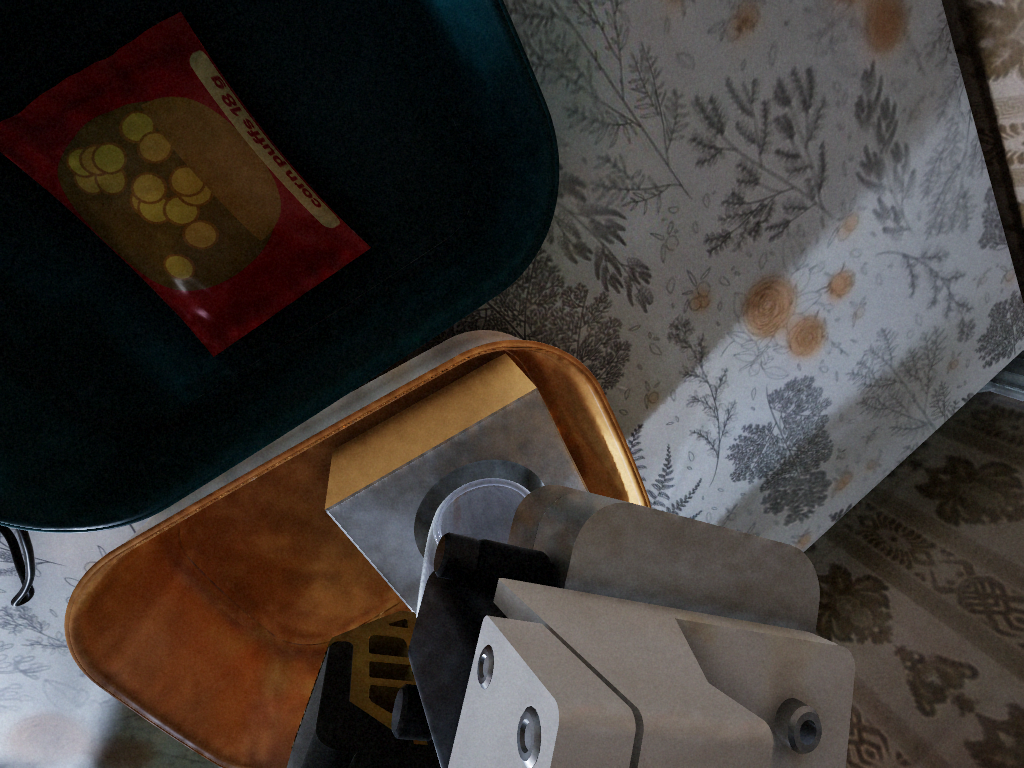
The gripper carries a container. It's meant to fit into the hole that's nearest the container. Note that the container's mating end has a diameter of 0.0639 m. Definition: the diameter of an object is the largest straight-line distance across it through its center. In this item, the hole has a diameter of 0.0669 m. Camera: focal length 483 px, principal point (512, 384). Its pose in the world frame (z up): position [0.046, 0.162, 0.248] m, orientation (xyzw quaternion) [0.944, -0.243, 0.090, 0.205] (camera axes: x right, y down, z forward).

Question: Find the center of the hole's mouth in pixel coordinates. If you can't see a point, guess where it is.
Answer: (484, 521)
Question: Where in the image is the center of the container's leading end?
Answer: (485, 521)
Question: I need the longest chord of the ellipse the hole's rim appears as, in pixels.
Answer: 141
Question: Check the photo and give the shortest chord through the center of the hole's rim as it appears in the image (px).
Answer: 112
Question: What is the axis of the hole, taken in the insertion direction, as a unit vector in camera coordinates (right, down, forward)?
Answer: [-0.27, -0.34, 0.90]
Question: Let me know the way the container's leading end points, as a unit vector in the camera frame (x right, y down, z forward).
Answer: [-0.22, -0.41, 0.89]
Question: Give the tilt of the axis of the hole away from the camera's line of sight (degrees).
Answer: 38.3
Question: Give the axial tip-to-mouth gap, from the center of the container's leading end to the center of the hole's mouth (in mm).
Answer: 6
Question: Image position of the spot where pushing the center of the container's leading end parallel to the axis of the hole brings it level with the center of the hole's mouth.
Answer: (483, 513)
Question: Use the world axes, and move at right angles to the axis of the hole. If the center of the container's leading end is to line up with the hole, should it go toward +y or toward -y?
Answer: -y
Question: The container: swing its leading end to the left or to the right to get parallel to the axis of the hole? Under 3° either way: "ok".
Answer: left
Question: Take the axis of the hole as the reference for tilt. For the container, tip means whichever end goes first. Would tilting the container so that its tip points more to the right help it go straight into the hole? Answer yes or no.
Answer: no
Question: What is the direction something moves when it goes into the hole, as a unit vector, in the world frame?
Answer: [0.00, 0.00, -1.00]
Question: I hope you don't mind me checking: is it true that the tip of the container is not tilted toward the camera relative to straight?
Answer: No
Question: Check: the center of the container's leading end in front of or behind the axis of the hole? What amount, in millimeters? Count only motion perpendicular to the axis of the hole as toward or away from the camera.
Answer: 5 mm in front
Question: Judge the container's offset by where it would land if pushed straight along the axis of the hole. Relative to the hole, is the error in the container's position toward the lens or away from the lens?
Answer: Toward the lens
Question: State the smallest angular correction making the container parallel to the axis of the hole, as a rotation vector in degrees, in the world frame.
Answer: [-2, 4, 0]
